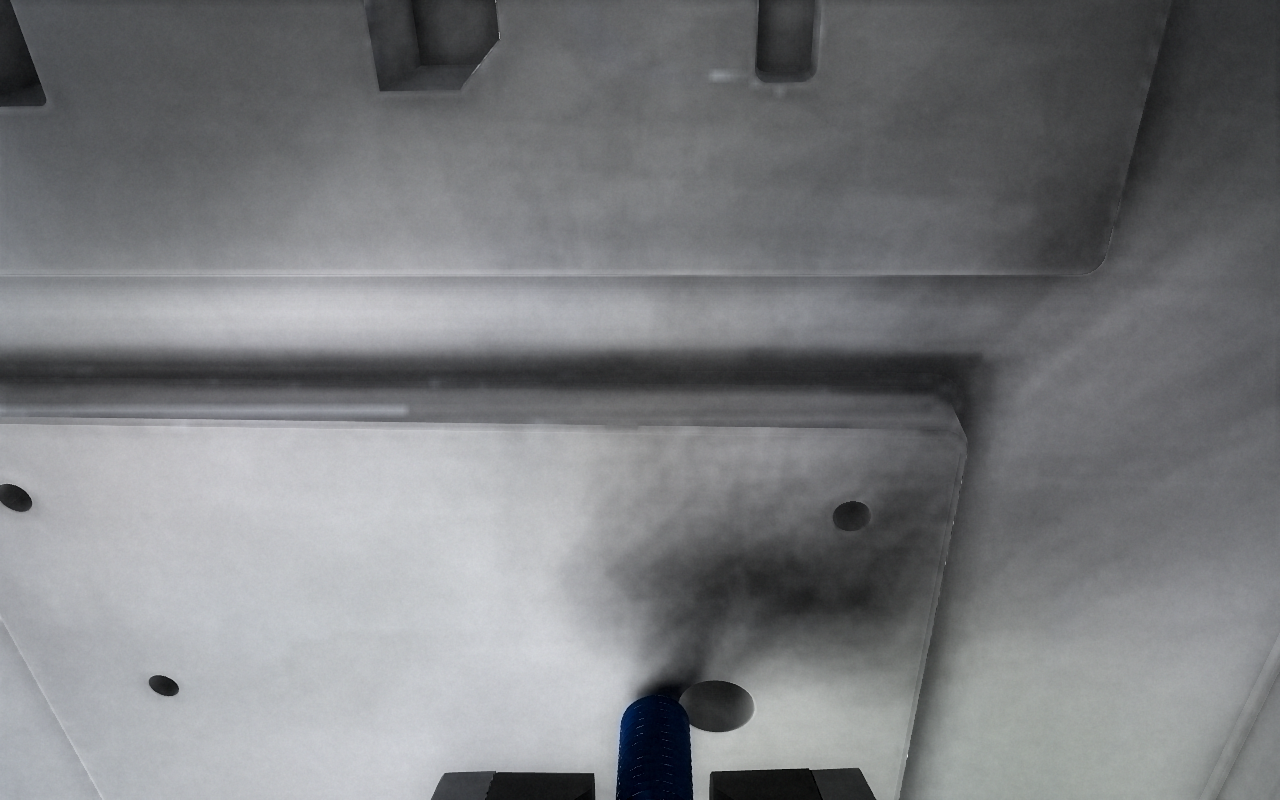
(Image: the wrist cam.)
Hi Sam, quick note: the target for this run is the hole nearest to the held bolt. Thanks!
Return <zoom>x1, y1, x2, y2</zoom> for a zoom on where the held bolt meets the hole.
<zoom>490, 520, 770, 800</zoom>
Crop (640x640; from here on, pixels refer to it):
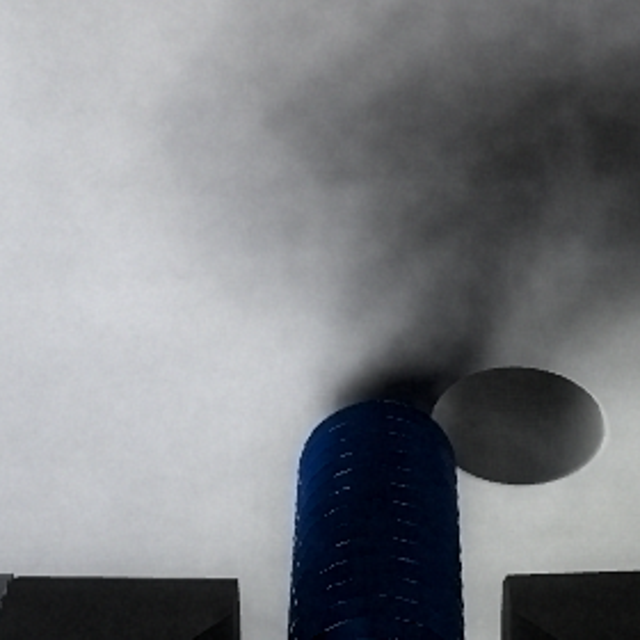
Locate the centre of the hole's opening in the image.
(517, 428)
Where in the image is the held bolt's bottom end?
(377, 461)
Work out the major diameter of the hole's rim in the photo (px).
170 px
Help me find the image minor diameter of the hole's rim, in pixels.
115 px
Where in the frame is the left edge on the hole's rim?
(432, 423)
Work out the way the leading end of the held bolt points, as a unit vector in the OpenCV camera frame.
[0.02, -0.28, 0.96]
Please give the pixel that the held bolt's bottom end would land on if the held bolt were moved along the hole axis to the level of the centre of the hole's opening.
(379, 429)
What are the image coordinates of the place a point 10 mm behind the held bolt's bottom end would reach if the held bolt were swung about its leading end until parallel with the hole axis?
(365, 635)
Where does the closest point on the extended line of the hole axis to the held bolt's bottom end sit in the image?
(517, 460)
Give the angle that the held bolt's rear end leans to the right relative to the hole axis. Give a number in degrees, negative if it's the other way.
3
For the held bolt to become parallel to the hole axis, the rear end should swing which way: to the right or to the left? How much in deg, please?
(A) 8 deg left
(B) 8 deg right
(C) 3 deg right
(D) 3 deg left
D
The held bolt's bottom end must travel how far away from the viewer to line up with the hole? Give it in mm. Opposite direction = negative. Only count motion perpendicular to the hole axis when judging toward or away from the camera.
-1
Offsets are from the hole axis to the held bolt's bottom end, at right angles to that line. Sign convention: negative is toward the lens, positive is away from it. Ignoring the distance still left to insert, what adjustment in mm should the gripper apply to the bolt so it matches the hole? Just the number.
-1
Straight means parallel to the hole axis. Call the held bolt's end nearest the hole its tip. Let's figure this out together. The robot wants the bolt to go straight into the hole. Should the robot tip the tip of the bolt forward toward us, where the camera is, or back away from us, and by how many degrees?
Forward toward us, 15 degrees.
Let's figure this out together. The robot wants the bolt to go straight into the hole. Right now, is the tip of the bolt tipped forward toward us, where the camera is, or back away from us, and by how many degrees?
Back away from us, 15 degrees.
